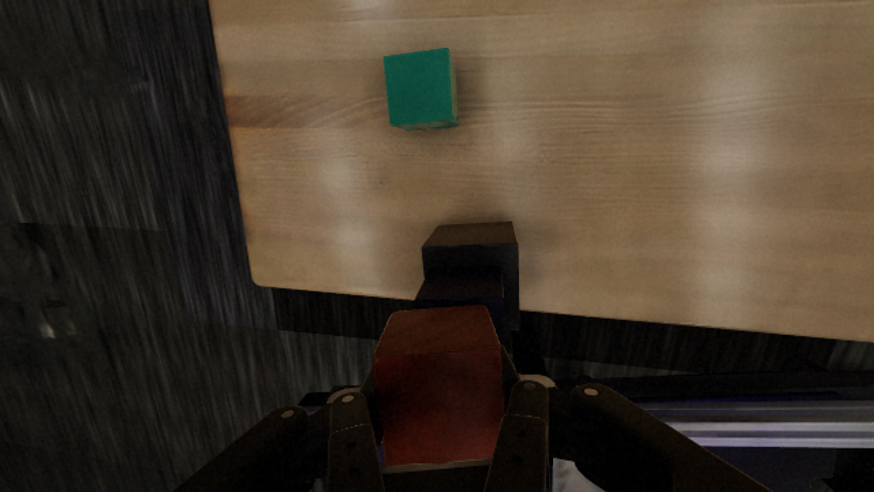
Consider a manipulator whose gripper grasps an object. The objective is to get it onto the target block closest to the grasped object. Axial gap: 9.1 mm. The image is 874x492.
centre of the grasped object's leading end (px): (442, 351)
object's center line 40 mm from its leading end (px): (442, 397)
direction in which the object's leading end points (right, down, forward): [0.02, -0.15, 0.99]
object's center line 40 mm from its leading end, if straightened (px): (429, 408)
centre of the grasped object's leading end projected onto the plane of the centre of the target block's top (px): (444, 342)
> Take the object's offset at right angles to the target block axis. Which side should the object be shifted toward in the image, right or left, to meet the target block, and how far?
Right, 8.2 mm
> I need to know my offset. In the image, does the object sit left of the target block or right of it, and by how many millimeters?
Left of it, 8.2 mm
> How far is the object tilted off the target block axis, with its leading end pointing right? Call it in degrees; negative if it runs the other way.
-7
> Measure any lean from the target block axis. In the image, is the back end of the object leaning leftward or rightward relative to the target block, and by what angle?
Rightward, 7°
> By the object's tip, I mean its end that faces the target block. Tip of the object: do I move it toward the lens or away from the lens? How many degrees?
Toward the lens, 9°
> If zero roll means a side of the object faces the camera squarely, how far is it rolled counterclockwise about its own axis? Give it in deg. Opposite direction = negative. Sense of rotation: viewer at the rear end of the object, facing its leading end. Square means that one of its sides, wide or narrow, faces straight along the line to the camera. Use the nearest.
5
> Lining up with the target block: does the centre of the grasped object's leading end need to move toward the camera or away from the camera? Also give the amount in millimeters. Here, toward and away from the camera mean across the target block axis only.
toward, 4.5 mm
